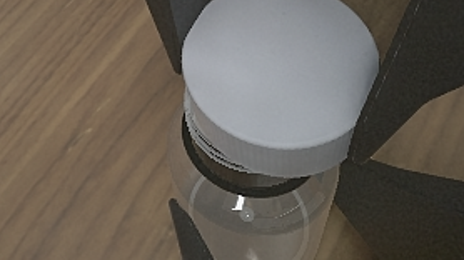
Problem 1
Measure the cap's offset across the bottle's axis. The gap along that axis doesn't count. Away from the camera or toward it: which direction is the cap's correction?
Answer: Away from the camera.
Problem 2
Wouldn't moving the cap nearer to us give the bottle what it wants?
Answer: No
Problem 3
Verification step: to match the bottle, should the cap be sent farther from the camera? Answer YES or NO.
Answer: YES
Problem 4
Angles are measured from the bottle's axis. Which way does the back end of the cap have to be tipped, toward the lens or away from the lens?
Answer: Away from the lens
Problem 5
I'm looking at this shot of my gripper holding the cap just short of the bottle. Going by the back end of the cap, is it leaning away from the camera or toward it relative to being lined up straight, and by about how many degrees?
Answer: Toward the camera, 8°
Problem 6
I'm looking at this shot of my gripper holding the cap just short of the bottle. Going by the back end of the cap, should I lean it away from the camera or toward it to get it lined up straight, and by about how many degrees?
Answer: Away from the camera, 8°
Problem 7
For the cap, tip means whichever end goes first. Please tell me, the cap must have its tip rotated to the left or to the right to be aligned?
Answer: To the left.
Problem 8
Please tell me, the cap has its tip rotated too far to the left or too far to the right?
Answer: Too far to the right.
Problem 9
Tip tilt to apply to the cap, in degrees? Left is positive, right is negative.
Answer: +3°
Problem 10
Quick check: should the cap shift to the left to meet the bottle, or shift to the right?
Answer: It should shift to the left.
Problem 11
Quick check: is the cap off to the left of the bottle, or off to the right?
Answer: It's off to the right.
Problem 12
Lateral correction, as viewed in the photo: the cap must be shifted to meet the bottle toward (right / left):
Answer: Left
